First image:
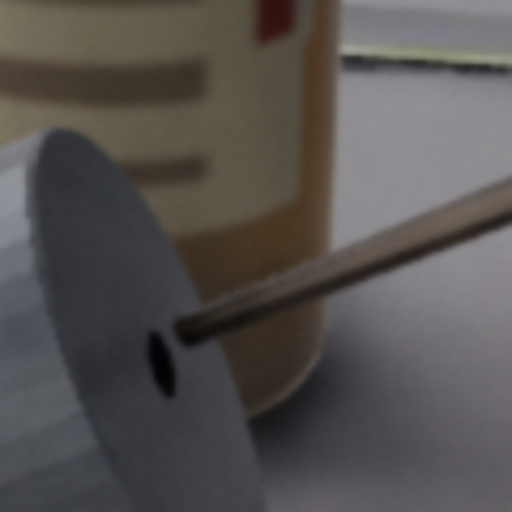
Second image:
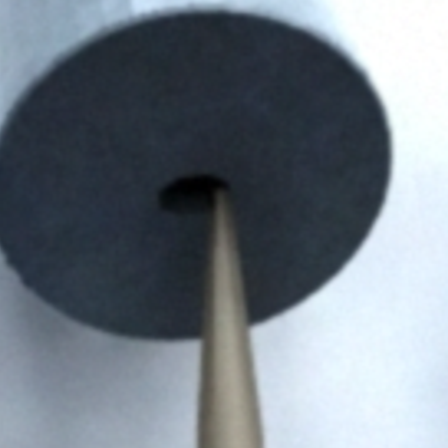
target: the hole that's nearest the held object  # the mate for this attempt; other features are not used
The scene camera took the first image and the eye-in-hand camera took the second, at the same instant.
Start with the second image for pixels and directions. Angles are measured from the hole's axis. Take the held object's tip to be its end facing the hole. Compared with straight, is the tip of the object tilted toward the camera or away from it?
The tip is tilted 5° away from the camera.

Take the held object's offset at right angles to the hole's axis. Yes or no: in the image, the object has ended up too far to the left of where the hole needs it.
No

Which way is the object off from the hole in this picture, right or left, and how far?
Right, 2.6 mm

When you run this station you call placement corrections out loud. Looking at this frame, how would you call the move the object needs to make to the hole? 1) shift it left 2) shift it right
1

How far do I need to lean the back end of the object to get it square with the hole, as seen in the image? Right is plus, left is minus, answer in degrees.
7°
